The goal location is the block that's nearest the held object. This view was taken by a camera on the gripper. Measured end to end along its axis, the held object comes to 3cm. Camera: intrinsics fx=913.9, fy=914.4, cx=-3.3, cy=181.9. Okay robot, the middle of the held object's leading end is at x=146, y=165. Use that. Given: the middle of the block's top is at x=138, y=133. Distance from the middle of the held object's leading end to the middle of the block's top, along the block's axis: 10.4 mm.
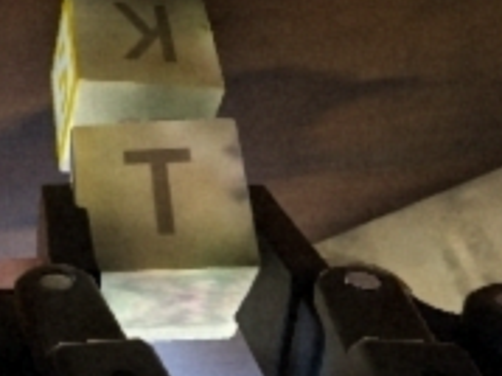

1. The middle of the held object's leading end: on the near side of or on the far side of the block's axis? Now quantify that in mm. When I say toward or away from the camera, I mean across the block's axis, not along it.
near side, 2.4 mm
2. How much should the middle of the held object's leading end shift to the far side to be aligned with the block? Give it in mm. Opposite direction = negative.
2.4
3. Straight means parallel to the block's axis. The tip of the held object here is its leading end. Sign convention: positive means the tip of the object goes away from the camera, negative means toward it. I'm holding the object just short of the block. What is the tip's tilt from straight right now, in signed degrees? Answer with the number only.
-5
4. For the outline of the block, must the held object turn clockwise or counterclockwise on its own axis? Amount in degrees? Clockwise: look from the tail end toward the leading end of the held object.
clockwise, 8°
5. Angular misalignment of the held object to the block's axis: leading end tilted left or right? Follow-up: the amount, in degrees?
right, 1°
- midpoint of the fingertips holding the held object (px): x=145, y=231
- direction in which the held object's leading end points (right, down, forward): [-0.01, -0.84, 0.54]
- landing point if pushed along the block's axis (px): x=140, y=125
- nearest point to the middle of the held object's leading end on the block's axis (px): x=144, y=173
